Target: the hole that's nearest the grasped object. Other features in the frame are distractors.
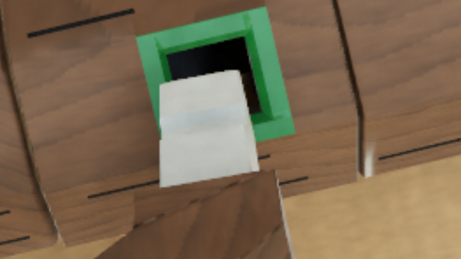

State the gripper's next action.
Tilt the grasped object's tail end 3 degrees right and 18 degrees up in the image, pivoting on its leading end. Move the grasped object 2.3 mm right and 0.8 mm up in the image. Then slide it straight in.

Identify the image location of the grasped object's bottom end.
[206, 100]

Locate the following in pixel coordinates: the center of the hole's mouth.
[215, 85]

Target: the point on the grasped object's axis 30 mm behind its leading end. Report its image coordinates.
[214, 213]

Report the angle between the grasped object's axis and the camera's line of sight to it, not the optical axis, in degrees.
29 degrees

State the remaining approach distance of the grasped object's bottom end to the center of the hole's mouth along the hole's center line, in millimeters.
Unclear from nearly end-on: roughly 4 to 26 mm. A side view would settle it.

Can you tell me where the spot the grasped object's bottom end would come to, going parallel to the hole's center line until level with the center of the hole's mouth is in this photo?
[200, 89]
